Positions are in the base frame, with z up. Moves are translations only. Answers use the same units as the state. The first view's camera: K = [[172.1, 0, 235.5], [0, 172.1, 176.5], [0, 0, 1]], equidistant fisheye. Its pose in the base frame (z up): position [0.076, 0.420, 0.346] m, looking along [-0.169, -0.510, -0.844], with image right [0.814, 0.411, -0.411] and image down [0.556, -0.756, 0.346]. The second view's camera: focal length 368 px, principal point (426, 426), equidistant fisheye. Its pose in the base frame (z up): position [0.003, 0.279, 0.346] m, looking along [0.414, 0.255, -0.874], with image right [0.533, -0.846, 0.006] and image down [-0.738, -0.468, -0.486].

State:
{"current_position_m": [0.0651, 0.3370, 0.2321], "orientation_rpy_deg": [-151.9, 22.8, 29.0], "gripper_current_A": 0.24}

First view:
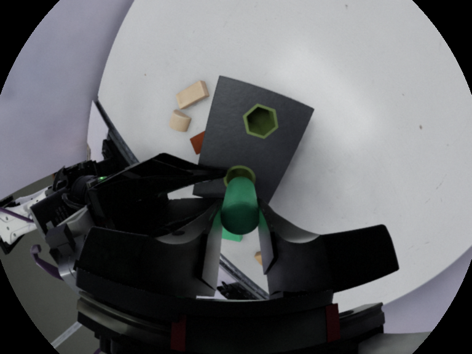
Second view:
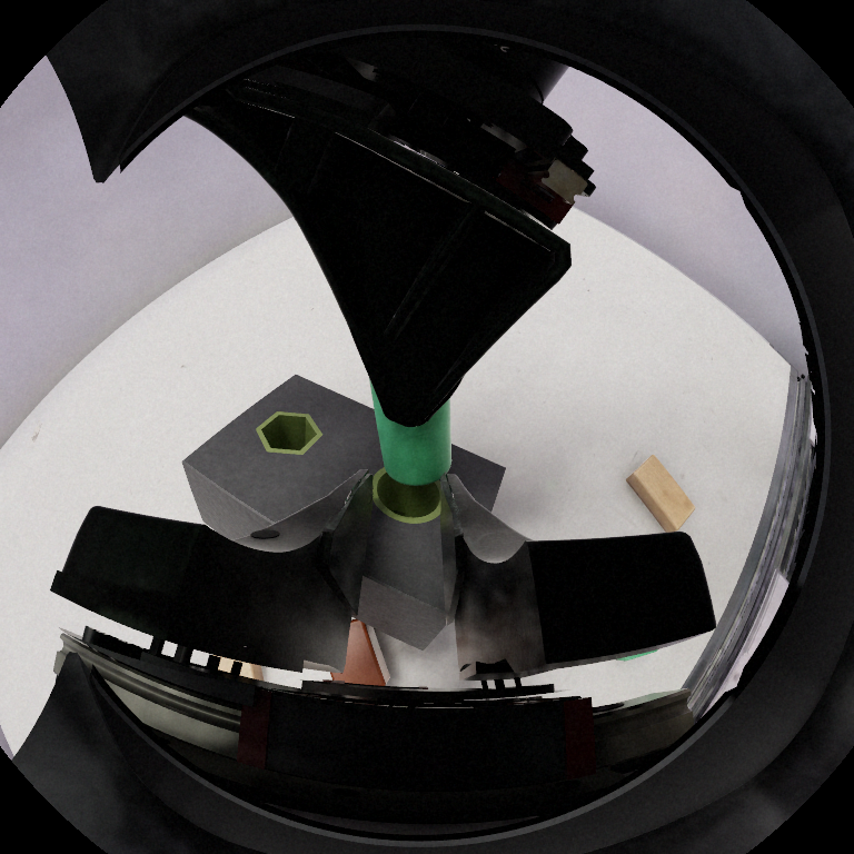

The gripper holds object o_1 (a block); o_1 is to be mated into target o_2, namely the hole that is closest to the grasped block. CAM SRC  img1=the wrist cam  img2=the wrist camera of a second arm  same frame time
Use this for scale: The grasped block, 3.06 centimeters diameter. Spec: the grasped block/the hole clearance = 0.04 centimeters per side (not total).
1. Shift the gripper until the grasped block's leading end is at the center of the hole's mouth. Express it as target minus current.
[-0.0092, -0.0004, -0.0164]
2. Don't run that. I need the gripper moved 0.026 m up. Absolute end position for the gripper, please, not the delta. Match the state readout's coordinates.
[0.0651, 0.3370, 0.2581]
